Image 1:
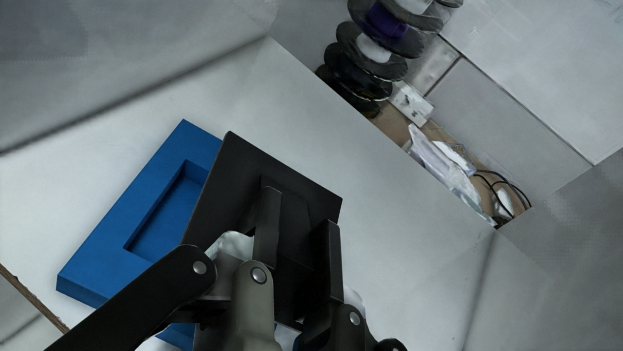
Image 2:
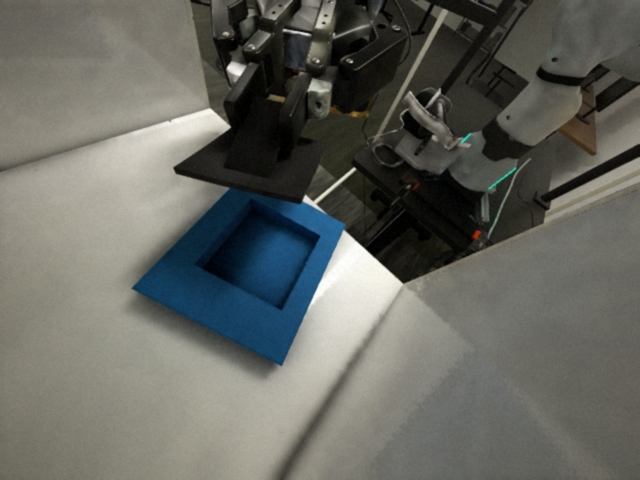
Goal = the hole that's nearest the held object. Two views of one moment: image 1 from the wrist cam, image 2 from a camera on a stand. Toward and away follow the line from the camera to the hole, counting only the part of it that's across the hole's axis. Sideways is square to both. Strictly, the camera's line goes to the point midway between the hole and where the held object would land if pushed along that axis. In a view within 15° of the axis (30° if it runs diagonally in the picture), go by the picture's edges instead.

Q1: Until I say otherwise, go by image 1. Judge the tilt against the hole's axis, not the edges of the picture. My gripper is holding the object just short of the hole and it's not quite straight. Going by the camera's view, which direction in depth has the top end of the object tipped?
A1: Toward the camera
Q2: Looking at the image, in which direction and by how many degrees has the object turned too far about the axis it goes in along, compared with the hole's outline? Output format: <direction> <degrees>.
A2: counterclockwise 9
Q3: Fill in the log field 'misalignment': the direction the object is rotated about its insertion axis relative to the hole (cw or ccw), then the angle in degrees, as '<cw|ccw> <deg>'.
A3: ccw 9
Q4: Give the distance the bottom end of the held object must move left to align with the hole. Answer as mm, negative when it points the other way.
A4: +23
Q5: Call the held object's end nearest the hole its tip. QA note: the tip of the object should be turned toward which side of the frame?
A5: Right
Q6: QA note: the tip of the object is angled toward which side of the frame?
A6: Left
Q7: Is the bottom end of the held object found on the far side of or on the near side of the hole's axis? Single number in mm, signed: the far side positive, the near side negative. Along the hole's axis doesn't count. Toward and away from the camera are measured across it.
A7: -25
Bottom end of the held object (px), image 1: x=265, y=232
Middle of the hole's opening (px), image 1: x=212, y=227
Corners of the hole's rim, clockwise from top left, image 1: x=185, y=158, x=282, y=211, x=243, y=308, x=122, y=248
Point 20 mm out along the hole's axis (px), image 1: x=223, y=208
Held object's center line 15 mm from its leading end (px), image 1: x=284, y=224
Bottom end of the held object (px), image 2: x=263, y=160
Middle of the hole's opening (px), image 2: x=264, y=248
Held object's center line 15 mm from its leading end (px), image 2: x=261, y=134
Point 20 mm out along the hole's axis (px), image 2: x=266, y=236
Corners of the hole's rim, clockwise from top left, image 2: x=251, y=198, x=320, y=235, x=281, y=310, x=194, y=264
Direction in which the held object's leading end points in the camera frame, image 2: [-0.13, 0.66, 0.74]
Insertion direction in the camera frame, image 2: [-0.27, 0.45, 0.85]
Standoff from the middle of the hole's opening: 56 mm
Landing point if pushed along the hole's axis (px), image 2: x=261, y=211
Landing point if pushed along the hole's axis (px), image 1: x=225, y=284
